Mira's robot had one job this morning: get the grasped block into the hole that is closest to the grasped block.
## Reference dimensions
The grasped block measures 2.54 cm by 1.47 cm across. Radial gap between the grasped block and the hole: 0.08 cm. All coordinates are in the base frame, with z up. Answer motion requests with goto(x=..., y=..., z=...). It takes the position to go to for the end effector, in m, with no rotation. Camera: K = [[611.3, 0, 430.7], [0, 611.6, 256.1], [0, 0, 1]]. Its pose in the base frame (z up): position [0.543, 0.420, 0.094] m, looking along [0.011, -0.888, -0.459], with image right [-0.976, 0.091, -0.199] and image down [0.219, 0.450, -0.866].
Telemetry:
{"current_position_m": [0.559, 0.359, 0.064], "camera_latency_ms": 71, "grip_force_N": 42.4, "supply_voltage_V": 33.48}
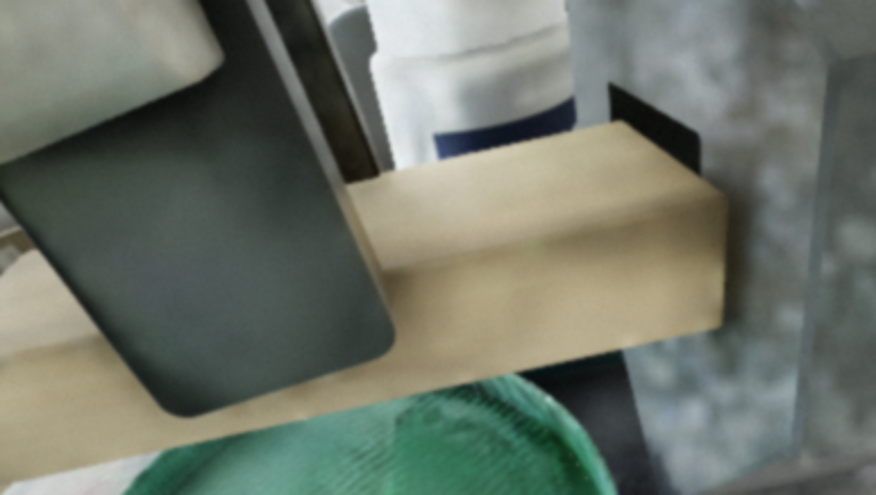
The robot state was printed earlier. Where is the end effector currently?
[0.559, 0.359, 0.064]

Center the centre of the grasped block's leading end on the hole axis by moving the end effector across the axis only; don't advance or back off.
goto(x=0.559, y=0.350, z=0.066)
